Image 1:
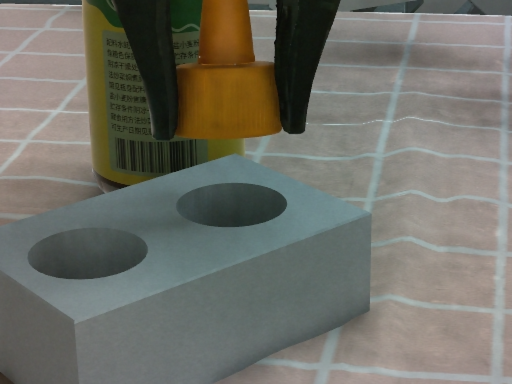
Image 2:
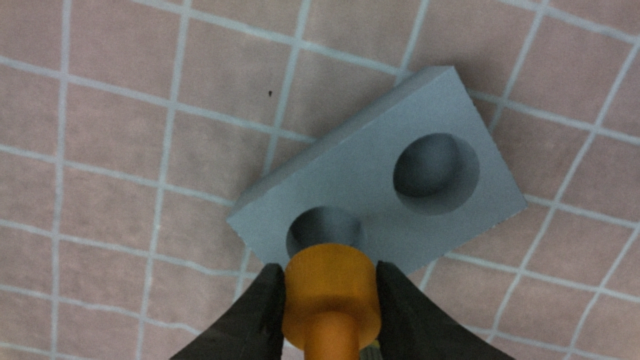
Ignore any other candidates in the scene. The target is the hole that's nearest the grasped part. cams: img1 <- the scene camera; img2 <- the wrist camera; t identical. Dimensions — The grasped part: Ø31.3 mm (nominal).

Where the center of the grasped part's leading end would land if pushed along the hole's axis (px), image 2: (327, 244)

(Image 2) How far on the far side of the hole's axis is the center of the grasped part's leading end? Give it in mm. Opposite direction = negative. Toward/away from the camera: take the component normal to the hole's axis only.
+0.6
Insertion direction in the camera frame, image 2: [-0.01, -0.31, 0.95]
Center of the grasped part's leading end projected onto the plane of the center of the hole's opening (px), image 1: (229, 203)

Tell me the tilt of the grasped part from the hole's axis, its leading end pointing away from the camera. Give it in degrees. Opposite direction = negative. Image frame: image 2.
-13.5

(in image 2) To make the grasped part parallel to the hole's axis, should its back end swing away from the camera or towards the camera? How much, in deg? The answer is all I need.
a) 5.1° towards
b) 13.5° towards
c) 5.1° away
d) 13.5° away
b
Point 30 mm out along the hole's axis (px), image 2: (329, 289)
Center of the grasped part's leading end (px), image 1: (227, 132)
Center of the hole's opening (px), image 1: (231, 204)
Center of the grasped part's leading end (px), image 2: (329, 277)
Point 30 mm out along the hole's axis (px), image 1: (229, 107)
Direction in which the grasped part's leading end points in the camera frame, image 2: [0.00, -0.52, 0.85]
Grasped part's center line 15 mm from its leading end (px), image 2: (331, 315)
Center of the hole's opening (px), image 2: (326, 243)
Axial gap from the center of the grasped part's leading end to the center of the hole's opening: 22.3 mm
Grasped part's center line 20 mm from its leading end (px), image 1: (225, 62)
